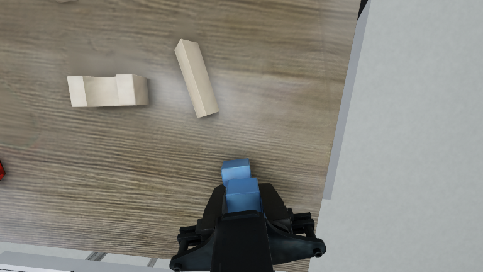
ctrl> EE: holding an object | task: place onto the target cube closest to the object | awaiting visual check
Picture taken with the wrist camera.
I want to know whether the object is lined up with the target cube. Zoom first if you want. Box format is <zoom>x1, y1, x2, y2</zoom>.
<zoom>190, 150, 290, 250</zoom>
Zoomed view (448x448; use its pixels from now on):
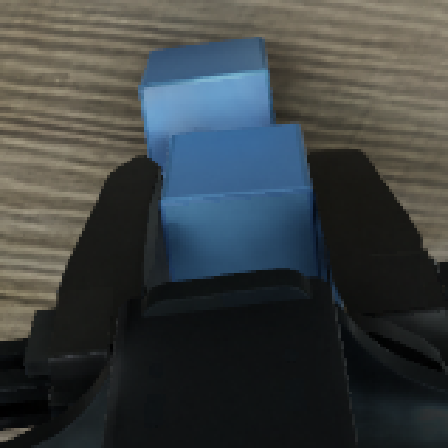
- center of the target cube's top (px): (211, 141)
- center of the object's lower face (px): (241, 185)
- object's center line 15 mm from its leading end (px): (242, 220)
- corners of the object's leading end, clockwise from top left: (169, 133), (300, 120), (312, 236), (184, 248)
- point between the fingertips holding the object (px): (240, 193)
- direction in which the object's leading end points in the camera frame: [0.00, -0.22, 0.98]
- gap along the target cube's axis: 3 mm
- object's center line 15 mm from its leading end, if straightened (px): (242, 216)
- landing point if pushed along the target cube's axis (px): (241, 179)
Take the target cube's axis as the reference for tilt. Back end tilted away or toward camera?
away
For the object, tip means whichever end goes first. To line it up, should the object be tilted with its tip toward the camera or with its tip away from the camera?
Tilt it 4° with its tip away from the camera.
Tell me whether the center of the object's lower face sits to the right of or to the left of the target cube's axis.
right
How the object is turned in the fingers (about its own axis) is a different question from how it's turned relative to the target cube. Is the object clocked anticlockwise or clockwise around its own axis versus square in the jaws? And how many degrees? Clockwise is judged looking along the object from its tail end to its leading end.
1° clockwise
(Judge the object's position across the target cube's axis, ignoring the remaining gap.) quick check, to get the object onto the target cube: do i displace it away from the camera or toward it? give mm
toward the camera, 9 mm
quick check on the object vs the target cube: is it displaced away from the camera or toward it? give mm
away from the camera, 9 mm
